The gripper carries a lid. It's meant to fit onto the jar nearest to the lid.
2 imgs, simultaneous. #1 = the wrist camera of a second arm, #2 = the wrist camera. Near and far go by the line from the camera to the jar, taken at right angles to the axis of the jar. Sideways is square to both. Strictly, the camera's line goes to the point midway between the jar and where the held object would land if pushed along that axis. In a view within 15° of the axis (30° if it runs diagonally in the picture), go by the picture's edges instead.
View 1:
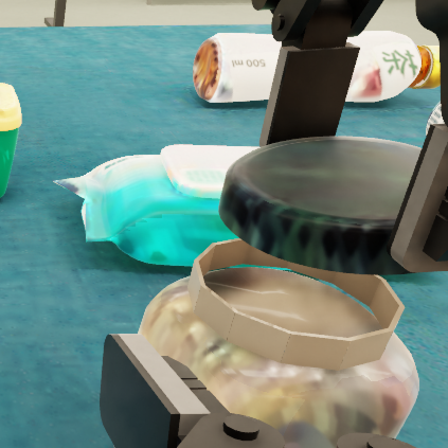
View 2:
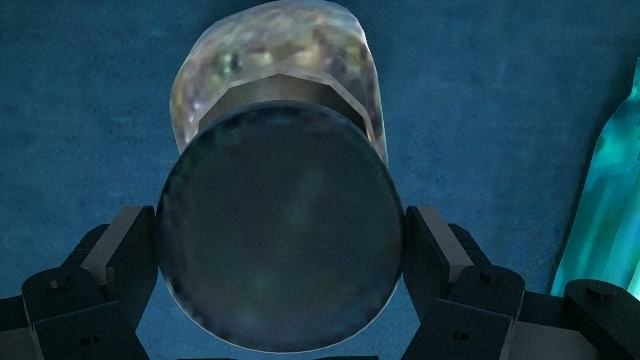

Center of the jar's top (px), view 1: (293, 282)
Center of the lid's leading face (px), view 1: (337, 217)
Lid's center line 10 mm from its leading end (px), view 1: (344, 188)
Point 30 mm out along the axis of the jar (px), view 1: (322, 200)
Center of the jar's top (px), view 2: (283, 167)
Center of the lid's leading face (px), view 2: (284, 221)
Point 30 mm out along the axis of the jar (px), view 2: (282, 208)
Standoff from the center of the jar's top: 23.9 mm
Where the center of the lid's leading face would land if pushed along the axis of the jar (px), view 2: (284, 187)
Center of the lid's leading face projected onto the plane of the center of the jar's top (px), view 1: (313, 281)

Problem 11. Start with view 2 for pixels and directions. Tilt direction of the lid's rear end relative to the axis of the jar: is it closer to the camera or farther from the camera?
Closer

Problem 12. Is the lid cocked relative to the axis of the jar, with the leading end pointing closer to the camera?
No

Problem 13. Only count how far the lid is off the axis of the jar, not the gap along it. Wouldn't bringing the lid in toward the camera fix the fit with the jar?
Yes

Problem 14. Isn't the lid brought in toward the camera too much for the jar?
No

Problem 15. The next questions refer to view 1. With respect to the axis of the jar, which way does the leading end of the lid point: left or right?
Right
